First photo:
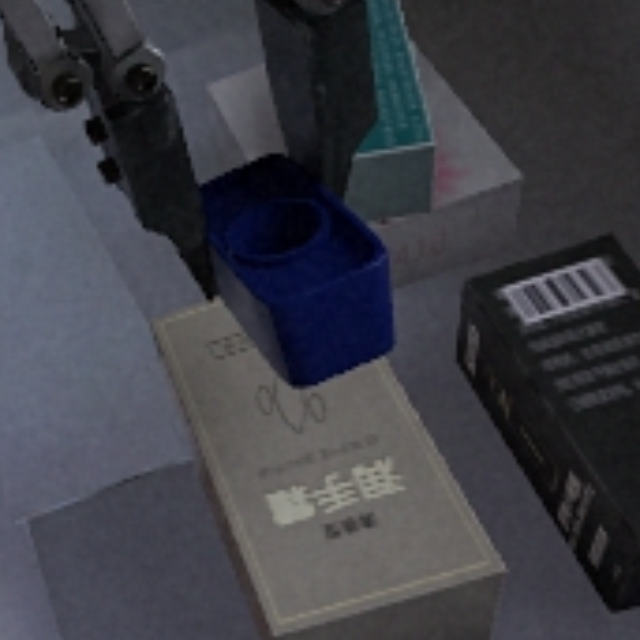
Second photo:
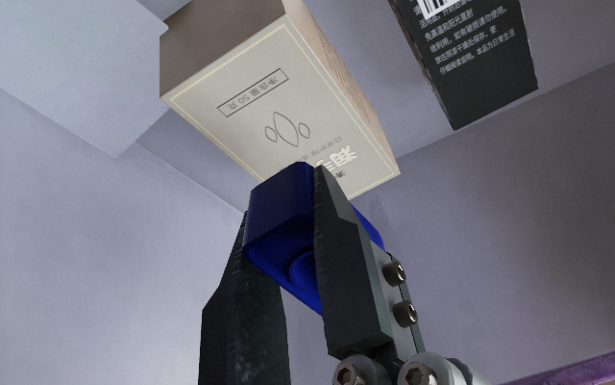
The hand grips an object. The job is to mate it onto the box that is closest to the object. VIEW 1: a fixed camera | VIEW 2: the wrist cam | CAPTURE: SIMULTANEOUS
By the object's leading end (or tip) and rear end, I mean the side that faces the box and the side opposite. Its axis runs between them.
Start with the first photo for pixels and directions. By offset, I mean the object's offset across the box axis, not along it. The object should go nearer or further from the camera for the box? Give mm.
Nearer, 4 mm.
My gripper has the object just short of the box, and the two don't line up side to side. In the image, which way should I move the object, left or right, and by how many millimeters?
Left, 1 mm
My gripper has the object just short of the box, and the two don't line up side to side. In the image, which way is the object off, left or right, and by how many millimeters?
Right, 1 mm
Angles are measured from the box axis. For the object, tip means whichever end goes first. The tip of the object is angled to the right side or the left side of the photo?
It is angled to the right side.
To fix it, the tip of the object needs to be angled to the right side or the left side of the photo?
It needs to be angled to the left side.
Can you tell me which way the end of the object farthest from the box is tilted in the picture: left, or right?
Left
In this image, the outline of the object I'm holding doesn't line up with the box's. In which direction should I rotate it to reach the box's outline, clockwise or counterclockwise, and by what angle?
Clockwise, 6°.
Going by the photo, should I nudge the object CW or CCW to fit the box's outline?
Nudge it 6° CW.
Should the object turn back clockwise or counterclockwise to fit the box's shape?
clockwise
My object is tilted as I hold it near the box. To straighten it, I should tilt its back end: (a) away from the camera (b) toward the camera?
b
